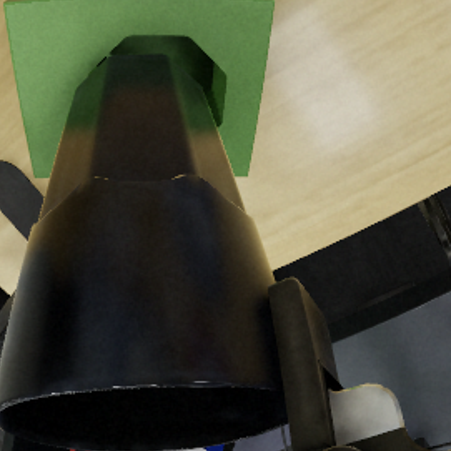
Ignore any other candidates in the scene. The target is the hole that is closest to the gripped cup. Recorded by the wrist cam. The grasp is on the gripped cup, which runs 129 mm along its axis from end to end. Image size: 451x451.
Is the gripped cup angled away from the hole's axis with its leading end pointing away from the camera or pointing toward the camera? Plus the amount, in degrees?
Toward, 7°

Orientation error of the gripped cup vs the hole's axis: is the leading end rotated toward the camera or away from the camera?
Toward

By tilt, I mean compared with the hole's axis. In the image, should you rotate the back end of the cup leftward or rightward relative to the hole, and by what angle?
Leftward, 2°

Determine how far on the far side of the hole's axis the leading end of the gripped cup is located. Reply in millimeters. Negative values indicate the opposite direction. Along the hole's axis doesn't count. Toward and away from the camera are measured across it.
1
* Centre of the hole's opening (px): [157, 99]
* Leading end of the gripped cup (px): [138, 106]
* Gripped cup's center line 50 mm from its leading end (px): [141, 190]
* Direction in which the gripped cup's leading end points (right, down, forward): [-0.05, -0.78, 0.63]
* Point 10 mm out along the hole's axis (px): [157, 110]
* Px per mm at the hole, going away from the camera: 2.0
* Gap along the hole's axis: 4 mm
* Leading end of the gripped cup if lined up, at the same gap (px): [157, 104]
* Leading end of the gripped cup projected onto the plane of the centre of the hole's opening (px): [138, 101]
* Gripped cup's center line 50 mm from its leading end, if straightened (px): [136, 177]
